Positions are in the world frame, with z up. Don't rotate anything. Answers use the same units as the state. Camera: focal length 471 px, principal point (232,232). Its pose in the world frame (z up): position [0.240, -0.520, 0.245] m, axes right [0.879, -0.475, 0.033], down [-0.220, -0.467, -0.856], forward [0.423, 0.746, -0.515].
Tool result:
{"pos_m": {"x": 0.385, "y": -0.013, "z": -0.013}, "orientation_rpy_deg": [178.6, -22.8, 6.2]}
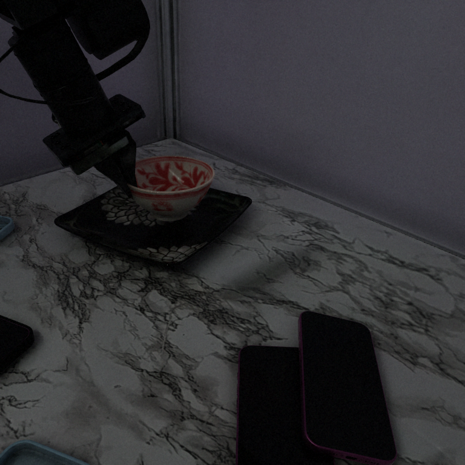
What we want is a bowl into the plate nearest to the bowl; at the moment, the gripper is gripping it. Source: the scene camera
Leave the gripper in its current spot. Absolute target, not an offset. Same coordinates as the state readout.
{"x": 0.385, "y": -0.013, "z": -0.013}
